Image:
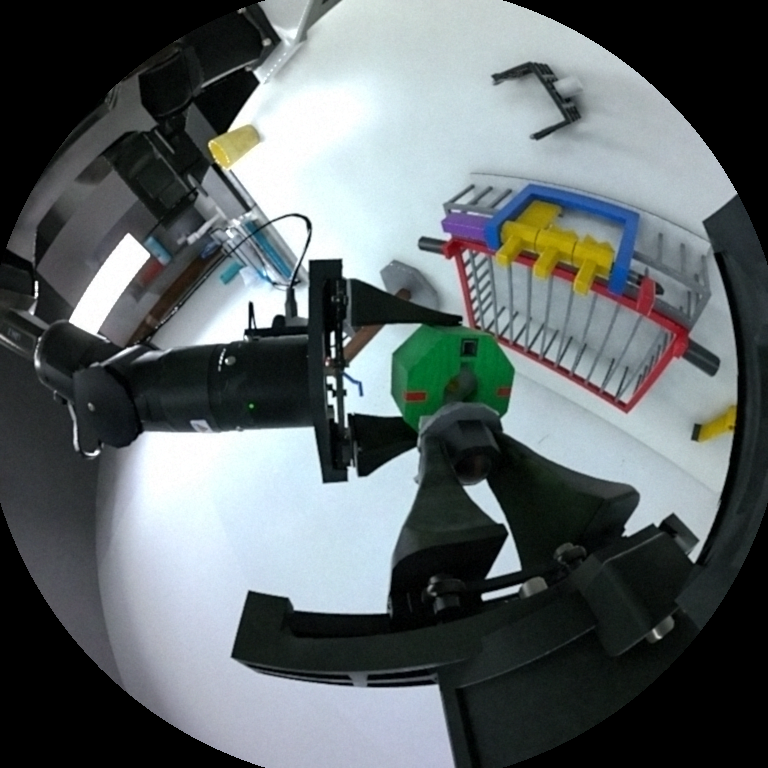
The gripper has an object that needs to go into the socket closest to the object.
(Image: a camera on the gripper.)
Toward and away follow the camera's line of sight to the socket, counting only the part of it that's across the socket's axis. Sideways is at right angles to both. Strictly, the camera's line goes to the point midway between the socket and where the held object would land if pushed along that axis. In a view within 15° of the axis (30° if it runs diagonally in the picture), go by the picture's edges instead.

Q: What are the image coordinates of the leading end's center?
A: [453, 419]

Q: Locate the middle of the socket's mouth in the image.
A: [463, 394]

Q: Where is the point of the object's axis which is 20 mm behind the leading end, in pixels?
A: [464, 447]

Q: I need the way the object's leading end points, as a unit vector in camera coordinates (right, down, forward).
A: [-0.06, -0.54, 0.84]

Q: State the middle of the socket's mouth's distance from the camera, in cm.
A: 15.4 cm

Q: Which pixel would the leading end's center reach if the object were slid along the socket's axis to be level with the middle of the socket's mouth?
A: [442, 406]

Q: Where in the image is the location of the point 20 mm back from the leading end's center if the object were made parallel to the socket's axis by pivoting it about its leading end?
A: [471, 438]

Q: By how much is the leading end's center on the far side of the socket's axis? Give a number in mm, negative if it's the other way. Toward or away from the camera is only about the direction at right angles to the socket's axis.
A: -4.4

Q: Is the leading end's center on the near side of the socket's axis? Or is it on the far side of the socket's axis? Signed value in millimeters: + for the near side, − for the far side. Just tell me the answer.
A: 4.4

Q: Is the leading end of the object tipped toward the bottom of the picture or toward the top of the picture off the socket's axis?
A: up
